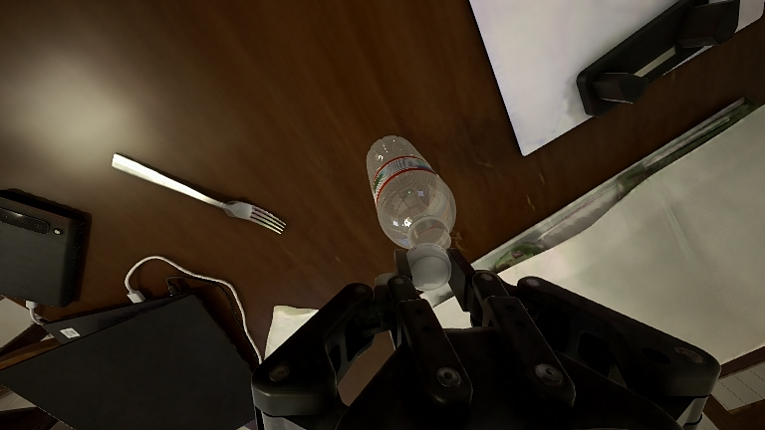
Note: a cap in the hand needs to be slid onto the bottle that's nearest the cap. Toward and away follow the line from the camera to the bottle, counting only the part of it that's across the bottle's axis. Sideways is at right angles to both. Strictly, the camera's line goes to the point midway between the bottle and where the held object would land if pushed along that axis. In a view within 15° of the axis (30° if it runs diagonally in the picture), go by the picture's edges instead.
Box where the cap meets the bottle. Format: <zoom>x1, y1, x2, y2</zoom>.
<zoom>360, 190, 480, 310</zoom>
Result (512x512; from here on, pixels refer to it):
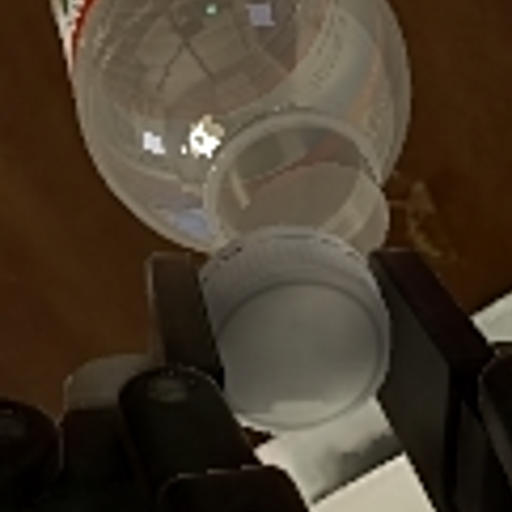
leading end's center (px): (281, 311)
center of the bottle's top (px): (312, 231)
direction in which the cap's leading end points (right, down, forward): [-0.03, -0.36, 0.93]
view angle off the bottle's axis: 39 degrees
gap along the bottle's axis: 10.4 mm
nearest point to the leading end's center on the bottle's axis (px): (332, 272)
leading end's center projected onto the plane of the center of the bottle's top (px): (264, 269)
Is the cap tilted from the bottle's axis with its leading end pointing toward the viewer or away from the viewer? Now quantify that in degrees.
away, 9 degrees
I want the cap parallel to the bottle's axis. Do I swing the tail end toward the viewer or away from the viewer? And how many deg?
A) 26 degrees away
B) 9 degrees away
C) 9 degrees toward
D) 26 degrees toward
B
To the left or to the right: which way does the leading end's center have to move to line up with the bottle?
right
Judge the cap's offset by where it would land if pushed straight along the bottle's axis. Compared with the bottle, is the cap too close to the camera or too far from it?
Too far
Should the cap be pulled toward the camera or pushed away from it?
pulled
